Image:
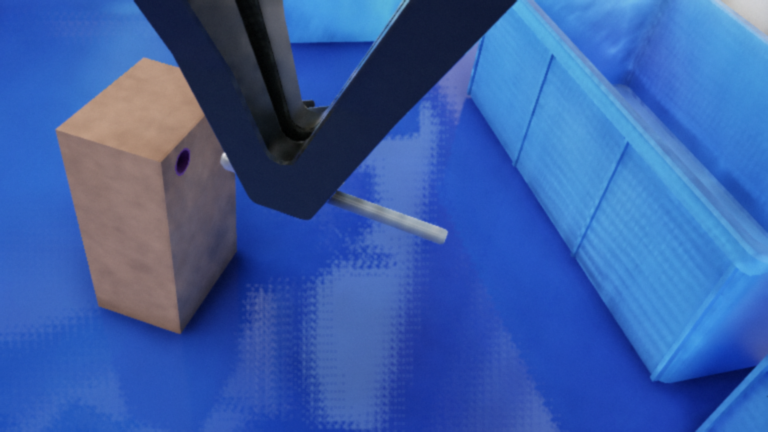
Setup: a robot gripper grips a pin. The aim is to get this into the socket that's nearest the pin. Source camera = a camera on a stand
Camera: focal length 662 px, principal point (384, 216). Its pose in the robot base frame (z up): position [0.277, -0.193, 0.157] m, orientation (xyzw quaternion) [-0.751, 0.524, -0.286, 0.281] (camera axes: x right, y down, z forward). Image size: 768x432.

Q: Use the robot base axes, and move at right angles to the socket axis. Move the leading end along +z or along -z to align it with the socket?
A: -z

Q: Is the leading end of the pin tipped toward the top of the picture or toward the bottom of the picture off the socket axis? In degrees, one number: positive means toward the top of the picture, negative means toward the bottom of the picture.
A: +3

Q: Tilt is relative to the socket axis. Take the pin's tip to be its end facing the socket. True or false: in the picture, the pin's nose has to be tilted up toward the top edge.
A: False

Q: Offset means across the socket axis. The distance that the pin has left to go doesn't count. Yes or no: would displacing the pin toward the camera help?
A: No

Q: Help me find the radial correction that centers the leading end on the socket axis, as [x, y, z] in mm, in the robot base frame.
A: [0.4, 0.0, -4.9]

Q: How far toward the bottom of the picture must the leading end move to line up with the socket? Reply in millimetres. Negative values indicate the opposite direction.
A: +3.3

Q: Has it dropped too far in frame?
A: No

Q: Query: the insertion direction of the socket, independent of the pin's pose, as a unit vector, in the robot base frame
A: [0.00, 1.00, 0.00]

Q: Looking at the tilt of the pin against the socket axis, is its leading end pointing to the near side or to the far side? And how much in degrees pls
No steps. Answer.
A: Near side, 2°

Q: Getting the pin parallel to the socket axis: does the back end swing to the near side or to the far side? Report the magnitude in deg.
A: Near side, 2°

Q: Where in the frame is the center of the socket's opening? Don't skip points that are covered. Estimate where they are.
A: (182, 161)

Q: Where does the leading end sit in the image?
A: (222, 157)

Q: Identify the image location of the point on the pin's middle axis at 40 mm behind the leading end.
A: (407, 224)

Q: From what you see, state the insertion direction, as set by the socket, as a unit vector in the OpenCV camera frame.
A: [-0.95, -0.29, 0.12]

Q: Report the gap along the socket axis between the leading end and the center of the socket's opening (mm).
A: 9.5 mm

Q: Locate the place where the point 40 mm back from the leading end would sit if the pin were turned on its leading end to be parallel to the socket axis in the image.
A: (410, 214)

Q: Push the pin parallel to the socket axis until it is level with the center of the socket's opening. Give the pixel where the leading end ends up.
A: (180, 144)
